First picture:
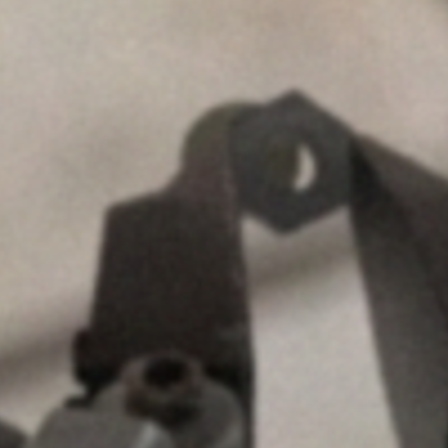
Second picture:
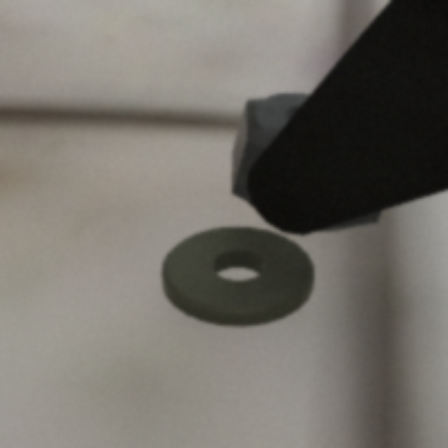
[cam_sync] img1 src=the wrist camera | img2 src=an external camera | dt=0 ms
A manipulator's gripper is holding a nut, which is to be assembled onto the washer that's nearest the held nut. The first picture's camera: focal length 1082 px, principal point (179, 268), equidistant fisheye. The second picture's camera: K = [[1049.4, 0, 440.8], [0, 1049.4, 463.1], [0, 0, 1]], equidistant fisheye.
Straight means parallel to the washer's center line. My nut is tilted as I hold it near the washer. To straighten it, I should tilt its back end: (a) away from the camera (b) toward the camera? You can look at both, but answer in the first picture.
a
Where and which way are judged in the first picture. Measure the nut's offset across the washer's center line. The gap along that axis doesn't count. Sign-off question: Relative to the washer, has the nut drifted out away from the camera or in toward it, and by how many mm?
In toward the camera, 4.2 mm
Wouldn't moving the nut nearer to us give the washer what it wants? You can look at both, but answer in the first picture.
No
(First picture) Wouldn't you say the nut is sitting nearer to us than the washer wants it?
Yes
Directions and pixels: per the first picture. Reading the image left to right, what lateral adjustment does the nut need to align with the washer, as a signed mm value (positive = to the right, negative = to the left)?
-5.6 mm
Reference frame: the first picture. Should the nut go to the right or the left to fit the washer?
It should go to the left.
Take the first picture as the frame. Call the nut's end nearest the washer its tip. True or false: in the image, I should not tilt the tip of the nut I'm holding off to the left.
True
